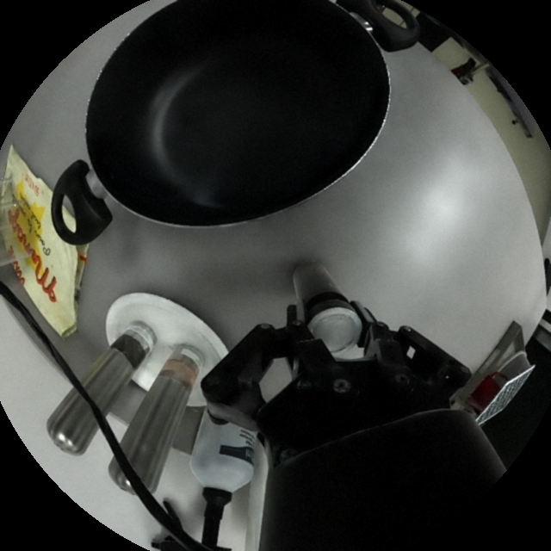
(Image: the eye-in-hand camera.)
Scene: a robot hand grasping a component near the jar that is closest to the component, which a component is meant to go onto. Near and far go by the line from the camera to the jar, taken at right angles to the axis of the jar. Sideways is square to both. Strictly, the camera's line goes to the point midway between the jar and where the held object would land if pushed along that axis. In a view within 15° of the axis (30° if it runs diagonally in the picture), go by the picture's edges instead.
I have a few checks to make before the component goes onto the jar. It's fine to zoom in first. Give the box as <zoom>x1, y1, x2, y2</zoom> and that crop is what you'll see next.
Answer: <zoom>250, 270, 360, 380</zoom>
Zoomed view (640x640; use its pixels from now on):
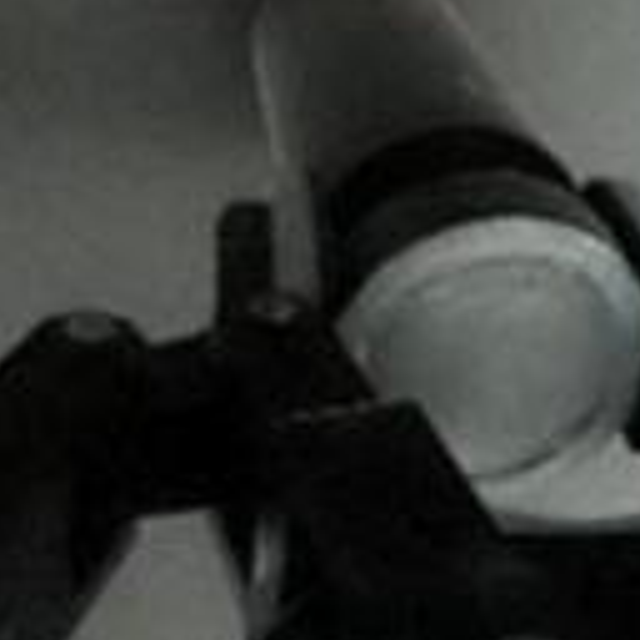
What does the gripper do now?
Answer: It's lined up and straight, so guide it straight on.
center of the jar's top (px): (449, 262)
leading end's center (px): (469, 317)
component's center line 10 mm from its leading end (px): (486, 362)
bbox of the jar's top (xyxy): [303, 125, 588, 384]
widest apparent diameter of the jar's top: 295 px
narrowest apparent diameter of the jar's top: 247 px
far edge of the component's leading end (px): (516, 430)
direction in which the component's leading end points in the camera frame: [0.03, -0.32, 0.95]
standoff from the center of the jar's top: 14.1 mm
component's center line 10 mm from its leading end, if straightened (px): (488, 362)
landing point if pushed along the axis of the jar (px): (446, 261)
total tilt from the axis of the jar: 2°
